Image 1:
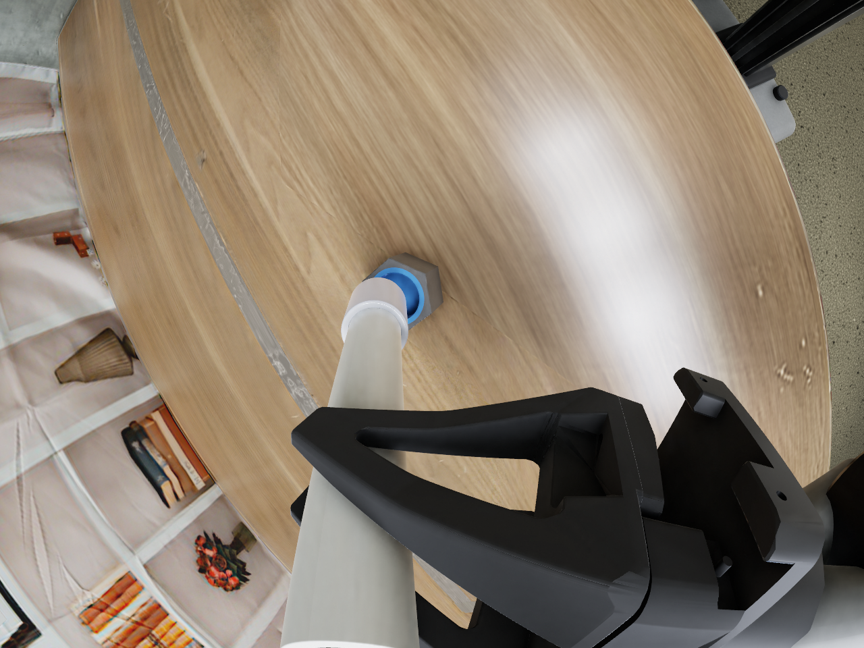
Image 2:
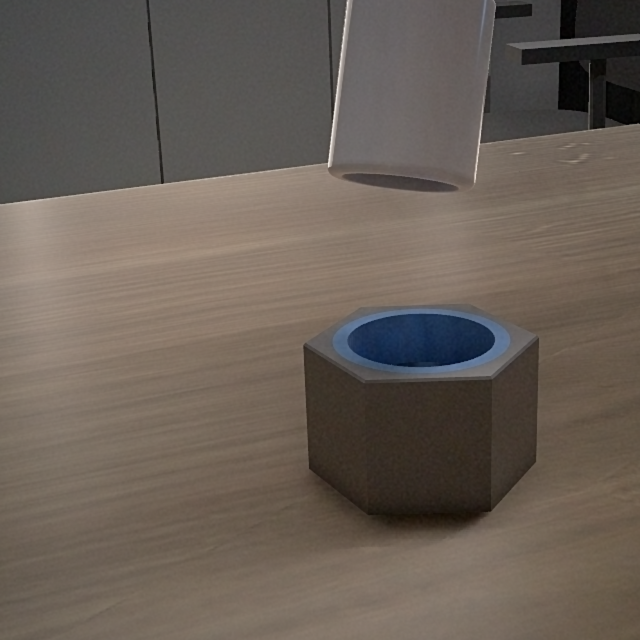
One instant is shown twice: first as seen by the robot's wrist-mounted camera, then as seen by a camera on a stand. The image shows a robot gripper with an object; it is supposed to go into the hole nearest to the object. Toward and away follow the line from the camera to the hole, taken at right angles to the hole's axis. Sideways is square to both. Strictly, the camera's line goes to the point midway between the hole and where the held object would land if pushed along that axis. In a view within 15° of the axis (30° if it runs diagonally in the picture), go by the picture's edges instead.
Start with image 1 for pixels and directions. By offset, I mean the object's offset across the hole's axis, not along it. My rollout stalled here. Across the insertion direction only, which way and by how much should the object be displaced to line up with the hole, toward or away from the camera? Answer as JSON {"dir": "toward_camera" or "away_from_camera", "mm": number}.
{"dir": "away_from_camera", "mm": 5.1}

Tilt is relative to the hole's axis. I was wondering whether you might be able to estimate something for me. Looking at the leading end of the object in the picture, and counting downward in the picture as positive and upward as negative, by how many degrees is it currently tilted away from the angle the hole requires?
-16°

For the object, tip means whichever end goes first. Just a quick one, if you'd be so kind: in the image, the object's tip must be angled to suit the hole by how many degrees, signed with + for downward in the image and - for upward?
+16°

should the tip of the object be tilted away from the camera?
no

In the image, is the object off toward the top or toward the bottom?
Top
